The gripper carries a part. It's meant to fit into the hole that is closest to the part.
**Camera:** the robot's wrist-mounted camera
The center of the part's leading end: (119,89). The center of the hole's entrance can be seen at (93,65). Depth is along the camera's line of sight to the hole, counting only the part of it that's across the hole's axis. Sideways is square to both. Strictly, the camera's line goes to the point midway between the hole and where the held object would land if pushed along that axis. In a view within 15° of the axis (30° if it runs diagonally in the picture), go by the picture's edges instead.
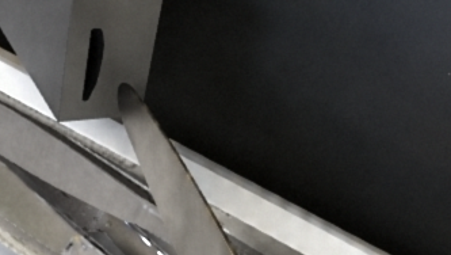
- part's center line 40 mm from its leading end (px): (180,201)
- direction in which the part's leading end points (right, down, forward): [-0.37, -0.65, 0.66]
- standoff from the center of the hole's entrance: 2 mm
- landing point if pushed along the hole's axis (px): (115,84)
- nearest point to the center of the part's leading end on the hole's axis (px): (97,71)
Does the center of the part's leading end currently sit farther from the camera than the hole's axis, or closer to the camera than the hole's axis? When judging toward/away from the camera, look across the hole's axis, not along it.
farther
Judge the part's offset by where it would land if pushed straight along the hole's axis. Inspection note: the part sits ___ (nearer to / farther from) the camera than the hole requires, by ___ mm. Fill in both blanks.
Farther from, 8 mm
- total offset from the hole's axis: 8 mm
